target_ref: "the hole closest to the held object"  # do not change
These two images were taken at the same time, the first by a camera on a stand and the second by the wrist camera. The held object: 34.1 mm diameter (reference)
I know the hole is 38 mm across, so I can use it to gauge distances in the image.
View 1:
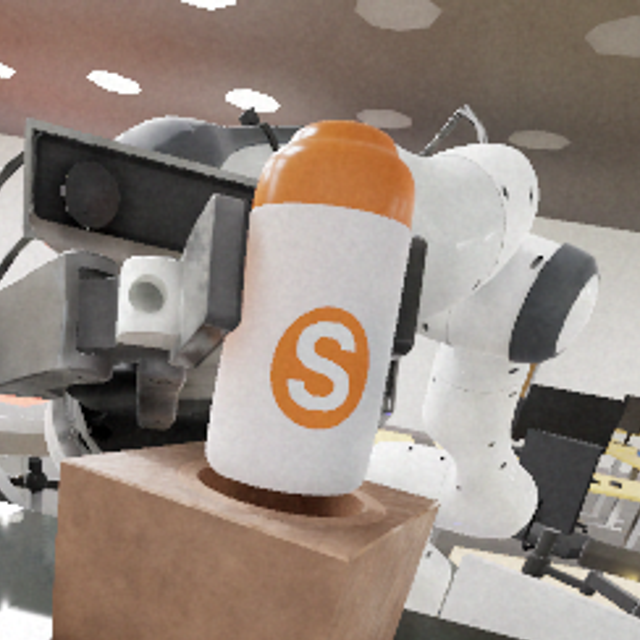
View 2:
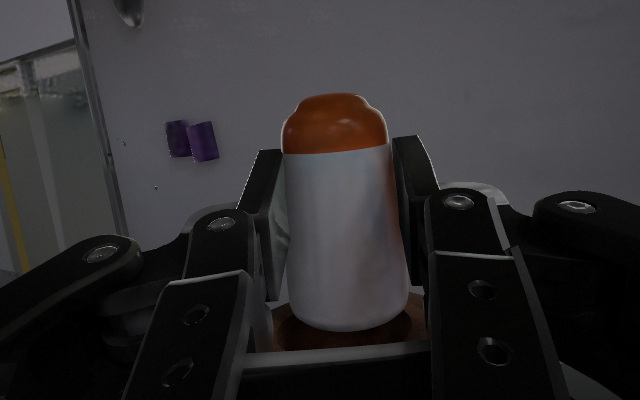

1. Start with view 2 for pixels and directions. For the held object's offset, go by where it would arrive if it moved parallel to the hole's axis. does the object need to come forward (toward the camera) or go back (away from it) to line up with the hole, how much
forward, 4.6 mm
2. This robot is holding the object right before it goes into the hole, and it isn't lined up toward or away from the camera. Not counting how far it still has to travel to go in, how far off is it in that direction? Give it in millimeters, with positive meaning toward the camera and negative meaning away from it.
-4.6 mm
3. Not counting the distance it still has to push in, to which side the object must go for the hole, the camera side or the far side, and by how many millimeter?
To the camera side, 4.6 mm.
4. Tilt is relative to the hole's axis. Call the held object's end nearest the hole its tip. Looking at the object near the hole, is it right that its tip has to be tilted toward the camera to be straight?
Yes
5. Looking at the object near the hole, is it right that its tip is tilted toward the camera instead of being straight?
No
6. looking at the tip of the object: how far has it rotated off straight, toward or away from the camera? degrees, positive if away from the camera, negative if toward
+2.8°
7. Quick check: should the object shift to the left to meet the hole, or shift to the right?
It should shift to the left.
